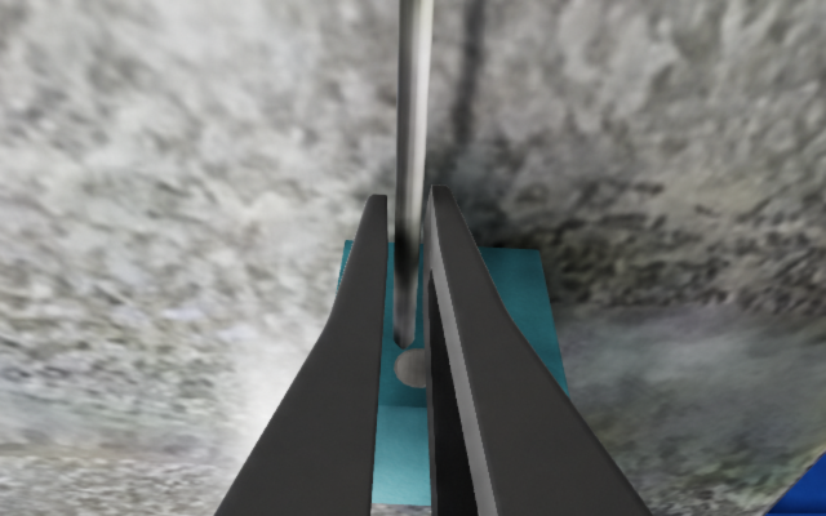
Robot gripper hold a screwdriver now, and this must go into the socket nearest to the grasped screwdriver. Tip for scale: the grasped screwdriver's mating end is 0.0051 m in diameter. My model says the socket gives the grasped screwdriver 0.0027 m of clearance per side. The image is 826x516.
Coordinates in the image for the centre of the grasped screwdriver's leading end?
x=403, y=348
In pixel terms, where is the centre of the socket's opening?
x=418, y=367
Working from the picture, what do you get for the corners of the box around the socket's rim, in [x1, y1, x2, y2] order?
[397, 350, 439, 385]
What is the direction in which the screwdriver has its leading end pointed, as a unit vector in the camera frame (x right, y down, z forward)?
[-0.03, 0.66, 0.75]
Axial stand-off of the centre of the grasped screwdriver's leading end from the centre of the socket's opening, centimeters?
0.5 cm
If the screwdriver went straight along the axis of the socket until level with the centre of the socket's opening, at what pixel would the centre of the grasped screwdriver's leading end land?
x=402, y=361
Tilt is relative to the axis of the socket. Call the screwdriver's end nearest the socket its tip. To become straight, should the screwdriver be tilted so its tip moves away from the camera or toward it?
It should be tilted so its tip moves toward the camera.
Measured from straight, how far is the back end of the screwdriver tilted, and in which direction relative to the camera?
7.4°, toward the camera
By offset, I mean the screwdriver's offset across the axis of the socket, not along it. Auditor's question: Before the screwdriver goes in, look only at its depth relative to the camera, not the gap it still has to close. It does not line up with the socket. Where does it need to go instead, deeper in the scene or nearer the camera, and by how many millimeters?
Nearer the camera, 1 mm
